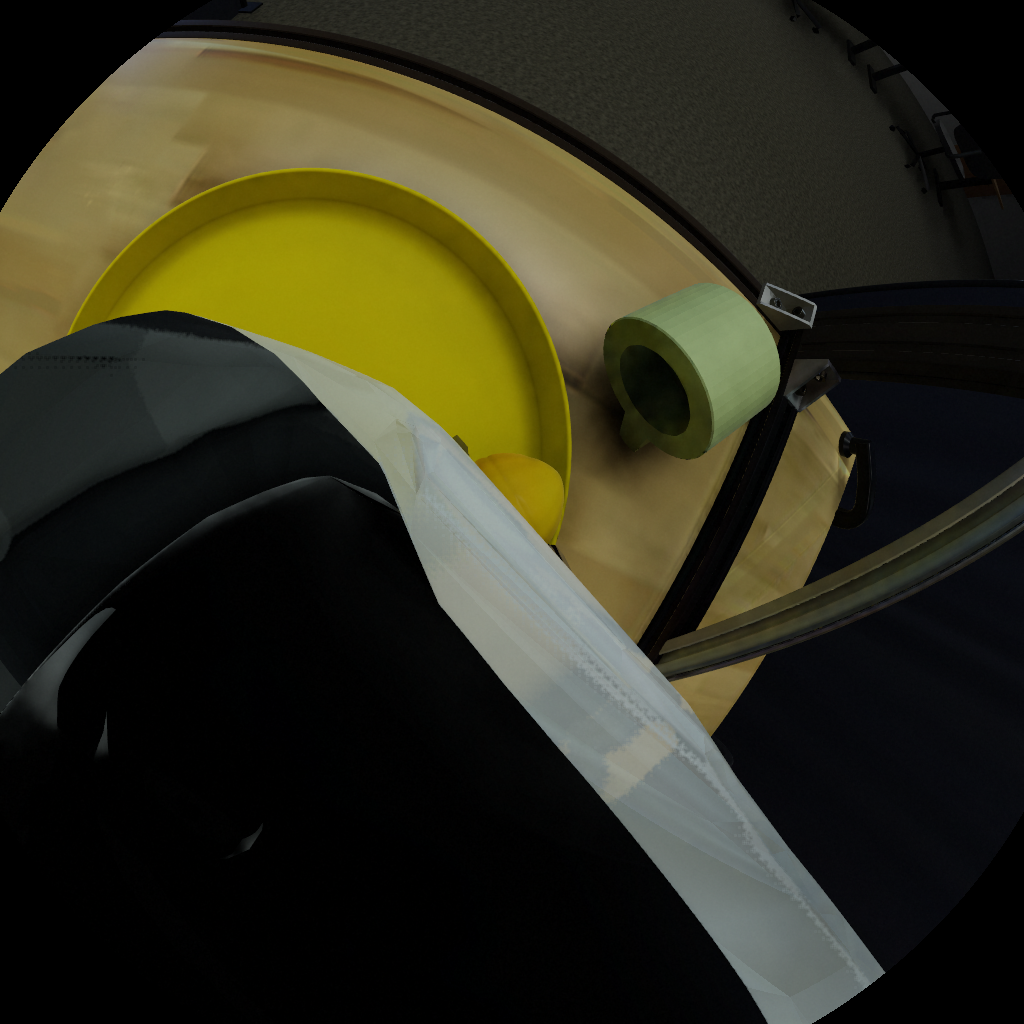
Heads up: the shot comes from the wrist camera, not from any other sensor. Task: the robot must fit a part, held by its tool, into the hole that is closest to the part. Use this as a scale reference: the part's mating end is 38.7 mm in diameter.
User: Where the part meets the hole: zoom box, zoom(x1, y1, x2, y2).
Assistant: zoom(470, 200, 850, 580)
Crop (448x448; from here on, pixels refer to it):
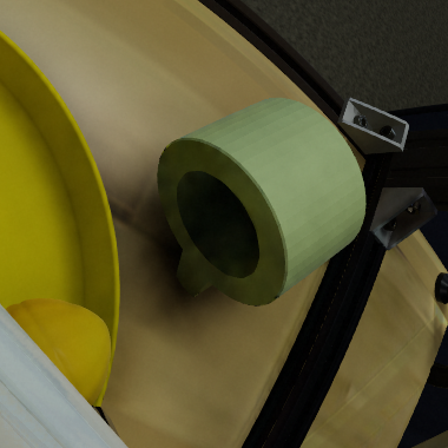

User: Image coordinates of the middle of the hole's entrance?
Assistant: (215, 225)

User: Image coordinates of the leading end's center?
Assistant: (104, 324)

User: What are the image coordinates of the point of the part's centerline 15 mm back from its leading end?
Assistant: (60, 352)

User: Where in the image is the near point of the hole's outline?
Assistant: (244, 206)

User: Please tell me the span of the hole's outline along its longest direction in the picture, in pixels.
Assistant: 120 px

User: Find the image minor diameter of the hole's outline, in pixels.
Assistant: 62 px

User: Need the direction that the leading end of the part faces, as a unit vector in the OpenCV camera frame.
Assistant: [0.85, -0.53, 0.03]

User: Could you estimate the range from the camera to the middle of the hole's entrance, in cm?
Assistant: 16.3 cm

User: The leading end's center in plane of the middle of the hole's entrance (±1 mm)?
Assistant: no

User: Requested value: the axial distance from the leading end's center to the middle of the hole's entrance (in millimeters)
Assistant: 51.4 mm

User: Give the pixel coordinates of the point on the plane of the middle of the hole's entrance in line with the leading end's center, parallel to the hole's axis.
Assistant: (233, 242)

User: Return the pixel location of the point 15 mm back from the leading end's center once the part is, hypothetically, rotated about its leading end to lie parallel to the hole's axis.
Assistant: (61, 352)

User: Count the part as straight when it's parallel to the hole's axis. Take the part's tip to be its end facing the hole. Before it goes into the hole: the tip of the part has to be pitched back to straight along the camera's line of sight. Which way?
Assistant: Away from the lens

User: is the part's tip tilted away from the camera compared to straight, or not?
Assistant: no

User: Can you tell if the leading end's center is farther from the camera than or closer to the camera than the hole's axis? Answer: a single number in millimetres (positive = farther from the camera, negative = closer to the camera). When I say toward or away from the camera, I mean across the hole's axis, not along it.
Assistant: -3.6

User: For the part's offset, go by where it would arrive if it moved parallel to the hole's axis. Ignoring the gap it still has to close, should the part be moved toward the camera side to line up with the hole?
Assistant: No

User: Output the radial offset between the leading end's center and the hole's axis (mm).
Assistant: 8.4 mm
